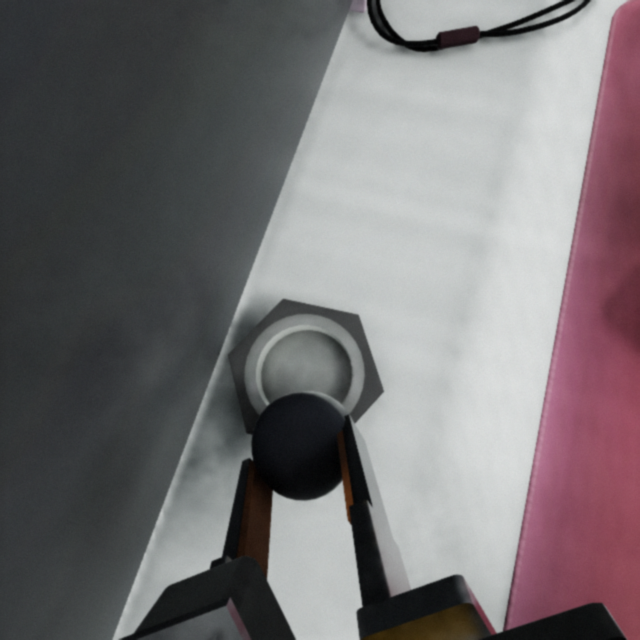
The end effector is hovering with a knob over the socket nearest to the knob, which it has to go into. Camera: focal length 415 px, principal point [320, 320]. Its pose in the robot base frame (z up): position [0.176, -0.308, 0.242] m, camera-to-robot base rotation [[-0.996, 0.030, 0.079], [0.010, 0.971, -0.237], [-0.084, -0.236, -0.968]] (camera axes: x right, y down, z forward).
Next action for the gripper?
Swing the knob's rear end 9° right and 6° up in the image, pivoting on its leading end. Shift the knob 5.4 mm left and 32.6 mm up in the image. Then slide it straight in.
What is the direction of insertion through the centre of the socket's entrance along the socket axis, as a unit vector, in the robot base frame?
[0.00, 0.00, -1.00]
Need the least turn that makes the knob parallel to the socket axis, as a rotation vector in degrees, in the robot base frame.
[5, -9, 0]
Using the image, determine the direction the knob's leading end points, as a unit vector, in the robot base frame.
[-0.16, -0.10, -0.98]
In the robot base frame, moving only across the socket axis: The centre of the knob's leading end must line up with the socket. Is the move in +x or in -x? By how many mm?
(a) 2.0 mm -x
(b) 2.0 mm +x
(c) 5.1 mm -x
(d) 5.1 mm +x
d
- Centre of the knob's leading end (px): [310, 440]
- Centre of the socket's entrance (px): [303, 372]
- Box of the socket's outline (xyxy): [255, 325, 352, 422]
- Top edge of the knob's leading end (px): [309, 391]
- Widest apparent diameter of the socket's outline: 98 px
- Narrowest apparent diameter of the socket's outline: 95 px
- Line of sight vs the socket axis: 10°
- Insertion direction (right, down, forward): [0.08, 0.24, 0.97]
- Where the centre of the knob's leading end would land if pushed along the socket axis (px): [314, 438]
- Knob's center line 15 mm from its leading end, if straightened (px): [306, 441]
